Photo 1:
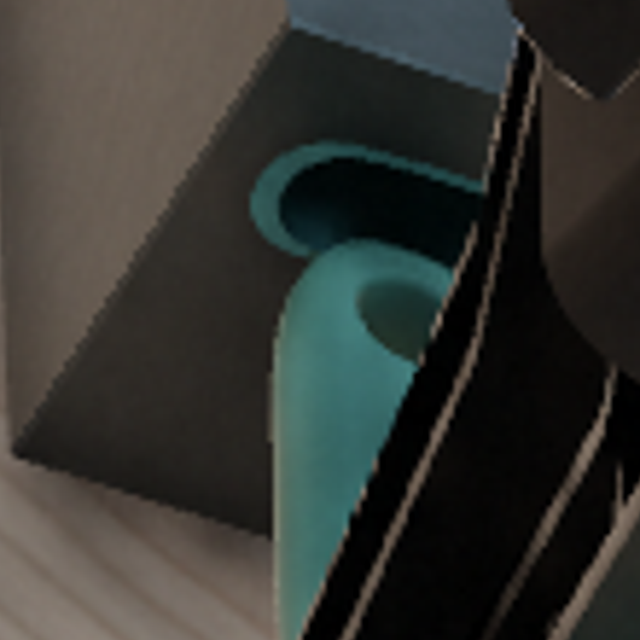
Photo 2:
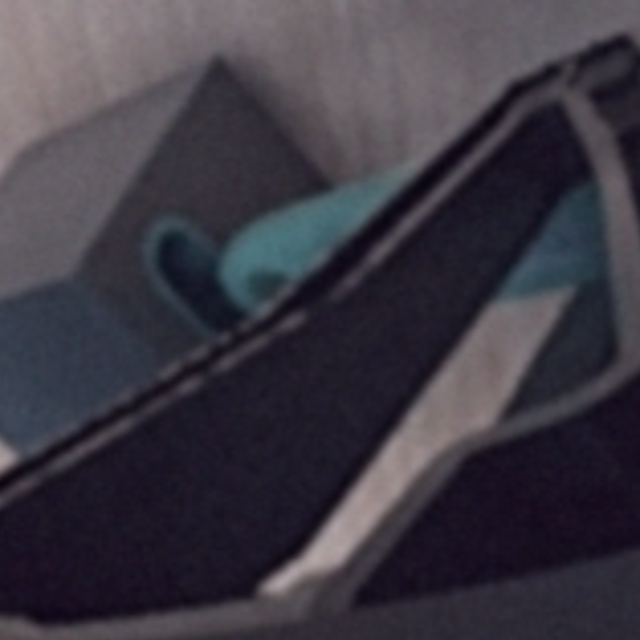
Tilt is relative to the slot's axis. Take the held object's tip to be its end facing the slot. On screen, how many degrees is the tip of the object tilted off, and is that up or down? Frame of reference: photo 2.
2°, up

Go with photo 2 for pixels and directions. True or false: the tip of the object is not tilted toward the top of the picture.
False

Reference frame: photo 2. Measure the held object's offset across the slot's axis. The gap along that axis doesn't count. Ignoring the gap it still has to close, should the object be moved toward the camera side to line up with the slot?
Yes

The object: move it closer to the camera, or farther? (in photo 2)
Closer
